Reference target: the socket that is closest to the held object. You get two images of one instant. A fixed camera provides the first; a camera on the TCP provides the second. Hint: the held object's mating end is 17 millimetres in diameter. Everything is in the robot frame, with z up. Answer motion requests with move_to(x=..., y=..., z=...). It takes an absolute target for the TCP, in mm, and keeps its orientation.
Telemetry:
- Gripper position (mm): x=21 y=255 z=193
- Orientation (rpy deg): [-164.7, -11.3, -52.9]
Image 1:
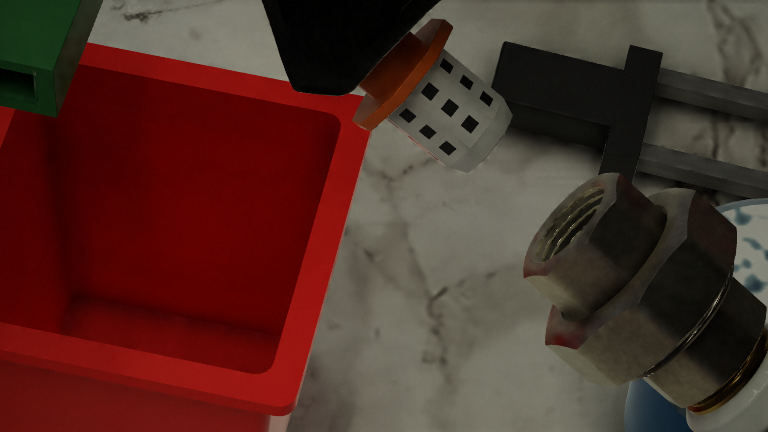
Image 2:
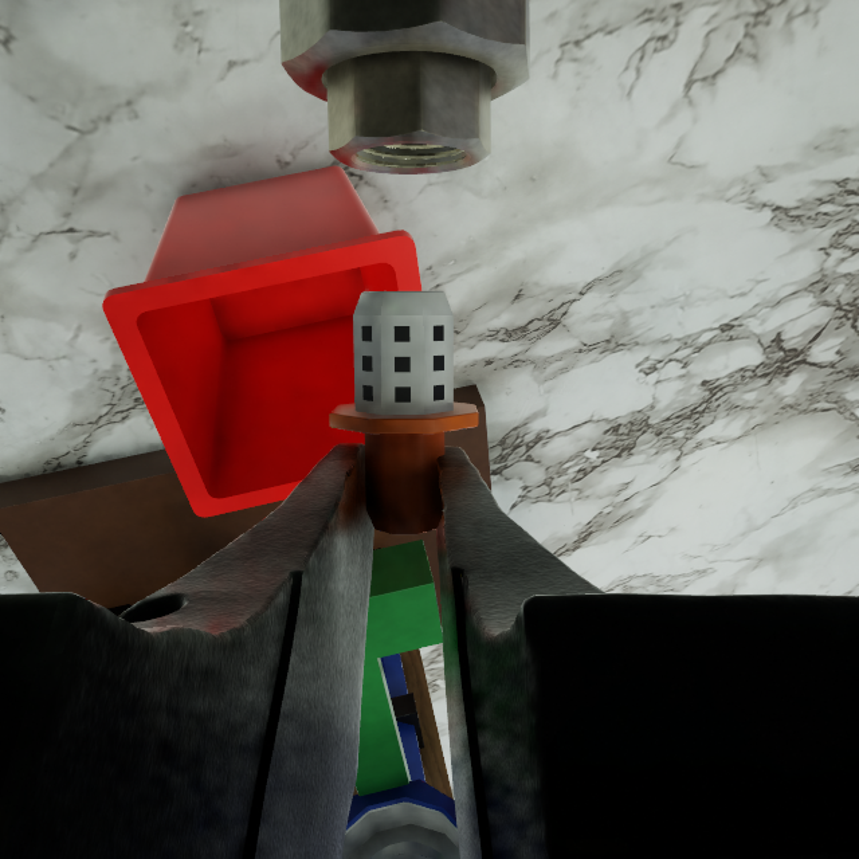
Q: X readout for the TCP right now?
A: 21
